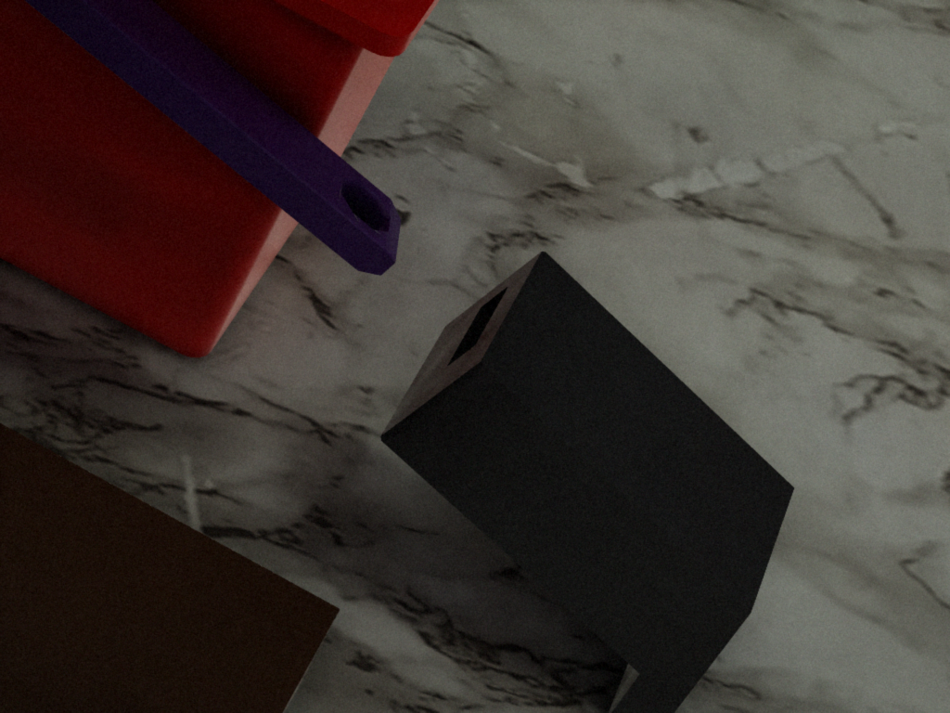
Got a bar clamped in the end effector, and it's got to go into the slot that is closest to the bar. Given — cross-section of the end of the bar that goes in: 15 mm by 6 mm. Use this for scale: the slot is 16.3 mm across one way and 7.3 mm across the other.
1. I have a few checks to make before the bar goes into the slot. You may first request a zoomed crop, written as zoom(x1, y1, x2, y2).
zoom(180, 0, 630, 450)
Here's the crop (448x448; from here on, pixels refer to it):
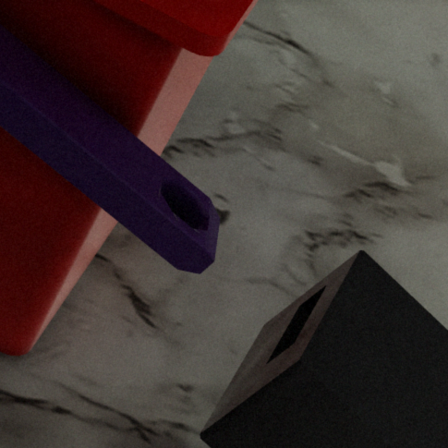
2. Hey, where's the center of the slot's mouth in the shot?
(296, 324)
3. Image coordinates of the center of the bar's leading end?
(210, 247)
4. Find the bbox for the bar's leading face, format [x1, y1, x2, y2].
[197, 216, 223, 279]
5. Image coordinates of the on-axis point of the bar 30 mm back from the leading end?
(63, 125)
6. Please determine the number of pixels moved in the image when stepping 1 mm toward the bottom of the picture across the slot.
6.3
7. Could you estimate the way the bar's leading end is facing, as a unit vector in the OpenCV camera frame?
[0.72, 0.59, 0.36]
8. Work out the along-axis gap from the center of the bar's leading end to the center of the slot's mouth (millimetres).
19 mm
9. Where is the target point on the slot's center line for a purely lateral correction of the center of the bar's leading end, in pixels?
(209, 242)
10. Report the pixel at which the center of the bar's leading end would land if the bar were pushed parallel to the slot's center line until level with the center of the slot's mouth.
(299, 329)
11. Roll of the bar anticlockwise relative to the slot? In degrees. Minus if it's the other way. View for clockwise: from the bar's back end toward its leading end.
15.3
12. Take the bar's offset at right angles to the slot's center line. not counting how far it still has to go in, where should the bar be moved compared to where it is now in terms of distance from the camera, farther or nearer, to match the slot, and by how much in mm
farther, 4 mm
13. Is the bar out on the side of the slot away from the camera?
No
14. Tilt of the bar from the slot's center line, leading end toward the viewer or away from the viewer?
Away
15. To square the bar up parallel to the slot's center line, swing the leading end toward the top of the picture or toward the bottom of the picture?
Down
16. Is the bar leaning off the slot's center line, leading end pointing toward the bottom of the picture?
No
